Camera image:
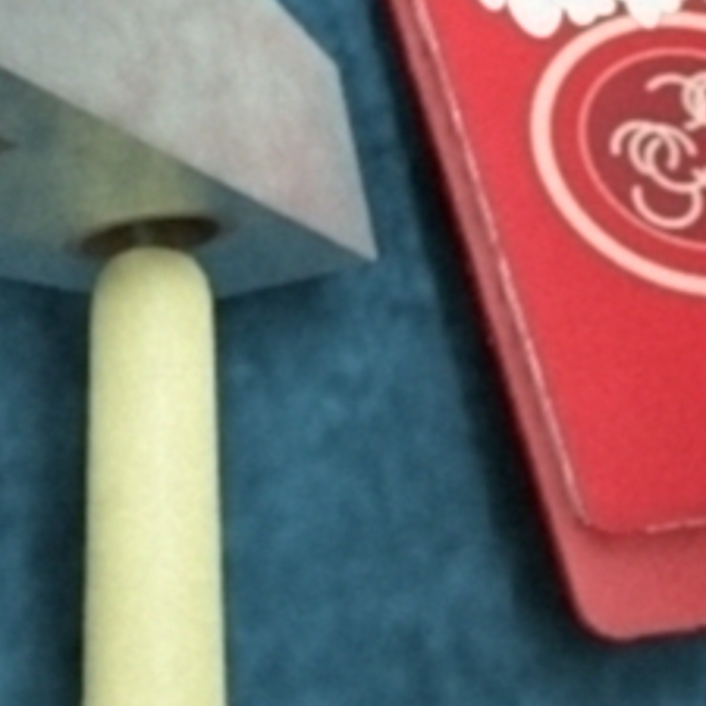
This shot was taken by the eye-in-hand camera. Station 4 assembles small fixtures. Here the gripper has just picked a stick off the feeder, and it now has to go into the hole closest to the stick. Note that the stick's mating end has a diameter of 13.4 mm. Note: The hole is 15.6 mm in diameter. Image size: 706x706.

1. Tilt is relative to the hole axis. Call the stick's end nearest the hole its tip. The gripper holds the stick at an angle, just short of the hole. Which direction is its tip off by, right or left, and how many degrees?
Right, 7 degrees

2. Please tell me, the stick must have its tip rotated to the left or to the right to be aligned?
To the left.

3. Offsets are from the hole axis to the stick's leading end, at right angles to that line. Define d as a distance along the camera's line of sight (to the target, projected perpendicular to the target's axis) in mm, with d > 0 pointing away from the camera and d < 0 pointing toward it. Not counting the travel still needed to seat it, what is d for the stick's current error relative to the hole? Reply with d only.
5.2

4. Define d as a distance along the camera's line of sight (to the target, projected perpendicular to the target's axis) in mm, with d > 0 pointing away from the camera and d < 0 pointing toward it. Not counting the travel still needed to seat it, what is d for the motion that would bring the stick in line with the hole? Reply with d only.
-5.2
